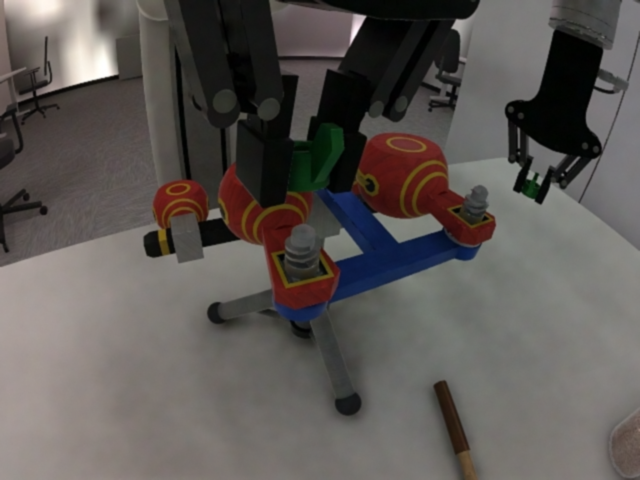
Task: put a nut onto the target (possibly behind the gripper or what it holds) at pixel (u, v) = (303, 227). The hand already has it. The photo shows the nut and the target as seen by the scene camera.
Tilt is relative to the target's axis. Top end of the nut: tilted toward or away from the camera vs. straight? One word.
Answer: away
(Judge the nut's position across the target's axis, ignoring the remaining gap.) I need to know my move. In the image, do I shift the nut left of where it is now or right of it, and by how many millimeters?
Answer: Right of it, 2.4 mm
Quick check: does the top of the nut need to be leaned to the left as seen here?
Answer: No.
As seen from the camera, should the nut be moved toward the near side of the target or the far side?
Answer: near
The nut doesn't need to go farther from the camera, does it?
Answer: No, it doesn't.
